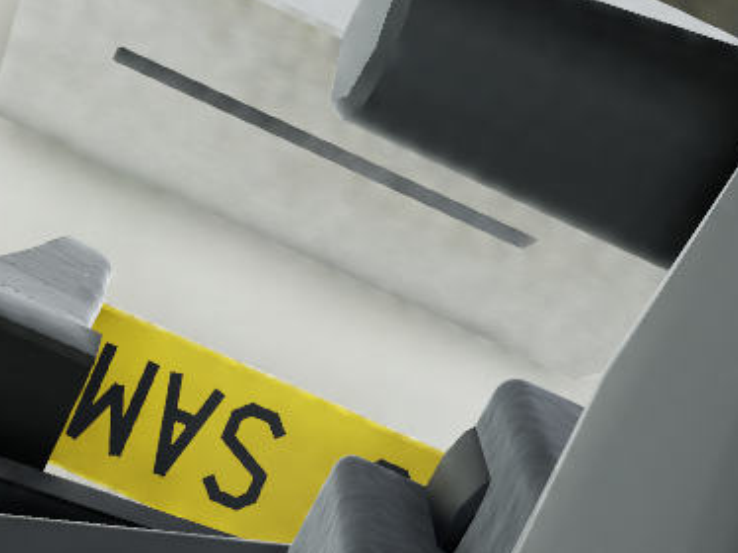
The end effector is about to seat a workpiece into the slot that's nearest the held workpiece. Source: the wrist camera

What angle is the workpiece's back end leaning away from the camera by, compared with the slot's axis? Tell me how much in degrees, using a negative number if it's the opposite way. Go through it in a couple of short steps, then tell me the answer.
If it were straight, the workpiece would be seen about 78° from end-on
It's seen about 94° from end-on
Its back end leans 94 - 78 = 16° farther from the camera, so its leading end points closer to the camera
Answer: 16

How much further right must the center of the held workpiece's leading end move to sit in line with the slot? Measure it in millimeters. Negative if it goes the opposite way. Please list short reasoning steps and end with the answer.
Leading end at (307, 391), slot at (325, 149)
Gap along the axis ≈ 26.1 mm
Pushed straight in, it lands at (390, 172)
Its miss has a component of 68.4 px right
Scale that way ≈ 9.13 px/mm
Offset = 68.4 / 9.13 = 7.5 mm
Answer: -7.5

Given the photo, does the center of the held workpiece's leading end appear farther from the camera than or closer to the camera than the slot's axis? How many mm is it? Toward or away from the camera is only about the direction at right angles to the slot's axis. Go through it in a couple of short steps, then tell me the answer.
Leading end at (307, 391), slot at (325, 149)
Gap along the axis ≈ 26.1 mm
Pushed straight in, it lands at (390, 172)
Its miss has a component of 2.0 px closer to the camera
Scale that way ≈ 3.19 px/mm
Offset = 2.0 / 3.19 = 0.6 mm
Answer: 0.6 mm closer

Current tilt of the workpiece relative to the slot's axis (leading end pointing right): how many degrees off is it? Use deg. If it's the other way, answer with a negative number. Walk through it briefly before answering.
Leading end at (307, 391)
10 mm back along its center line: (268, 480)
If it were straight, that would be at (272, 481)
The difference has a component of 4.2 px left
At about 9.77 px/mm, that's 4.2 / 9.77 = 0.4 mm
Its back end leans asin(0.4 / 10) = 2° that way, so its leading end points right
Answer: 2
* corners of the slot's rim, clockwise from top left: (118, 45), (540, 240), (522, 249), (111, 59)
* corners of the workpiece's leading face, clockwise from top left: (90, 295), (513, 480), (524, 488), (91, 298)
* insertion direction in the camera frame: [0.37, -0.87, 0.33]
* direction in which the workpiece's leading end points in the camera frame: [0.40, -0.91, 0.05]
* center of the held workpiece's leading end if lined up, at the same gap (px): (239, 366)
